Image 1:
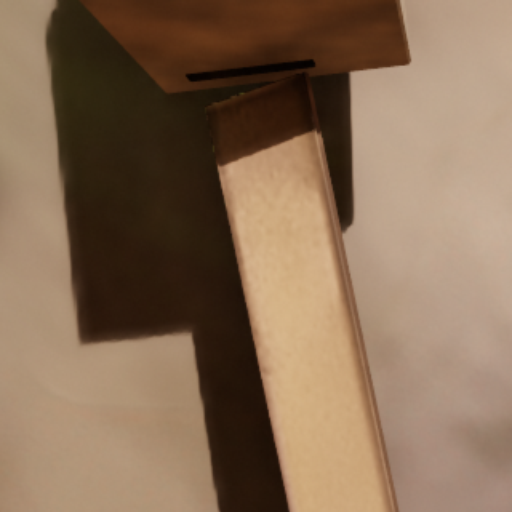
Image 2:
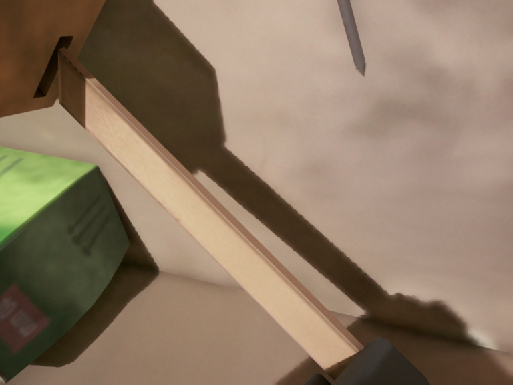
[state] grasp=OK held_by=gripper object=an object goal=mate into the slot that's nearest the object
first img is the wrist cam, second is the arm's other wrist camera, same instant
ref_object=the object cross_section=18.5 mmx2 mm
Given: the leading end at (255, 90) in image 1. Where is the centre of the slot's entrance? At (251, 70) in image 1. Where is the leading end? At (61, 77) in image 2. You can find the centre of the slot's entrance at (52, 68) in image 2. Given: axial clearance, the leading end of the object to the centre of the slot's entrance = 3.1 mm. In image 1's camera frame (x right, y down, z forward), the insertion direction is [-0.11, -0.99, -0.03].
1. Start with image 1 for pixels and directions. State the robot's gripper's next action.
Swing the object's back end 5° left, pivoting on its leading end. Turn it 20° clockwise, as seen from its back end. Then push it straight in.
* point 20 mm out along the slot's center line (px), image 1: (266, 197)
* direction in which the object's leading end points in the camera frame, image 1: [-0.20, -0.98, -0.02]
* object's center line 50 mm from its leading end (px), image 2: (207, 223)
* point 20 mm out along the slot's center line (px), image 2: (107, 131)
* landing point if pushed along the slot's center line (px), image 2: (53, 67)
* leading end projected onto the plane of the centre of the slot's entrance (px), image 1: (253, 70)
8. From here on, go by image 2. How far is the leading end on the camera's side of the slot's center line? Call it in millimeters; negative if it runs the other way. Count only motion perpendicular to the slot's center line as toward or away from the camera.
0
